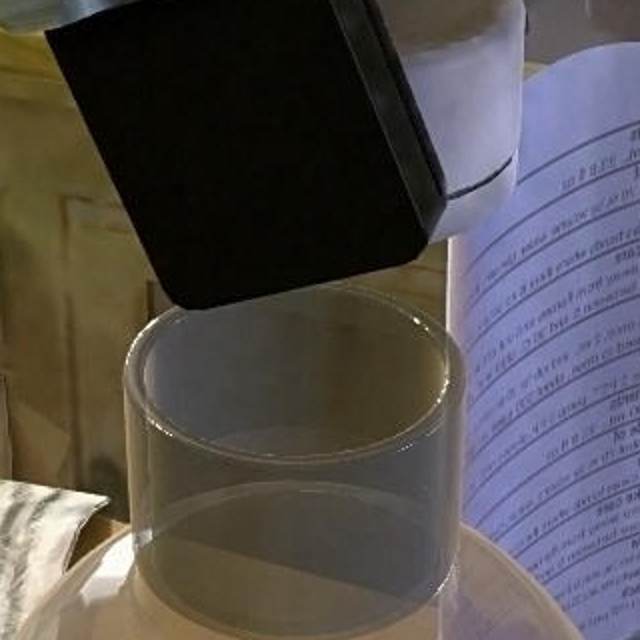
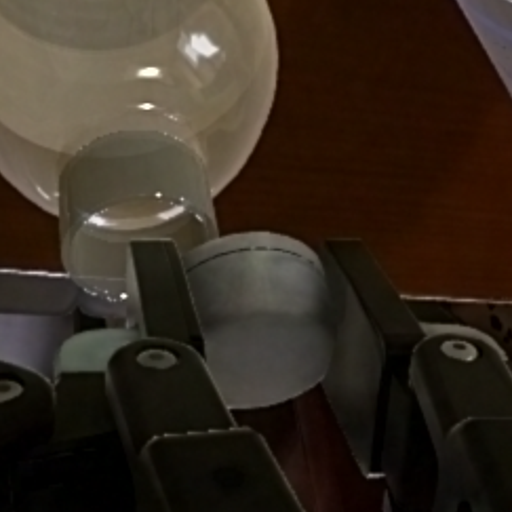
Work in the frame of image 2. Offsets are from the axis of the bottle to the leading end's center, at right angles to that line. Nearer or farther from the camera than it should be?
farther
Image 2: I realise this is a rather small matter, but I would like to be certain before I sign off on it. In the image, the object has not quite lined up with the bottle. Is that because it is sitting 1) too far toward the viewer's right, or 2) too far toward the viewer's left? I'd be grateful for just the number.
1
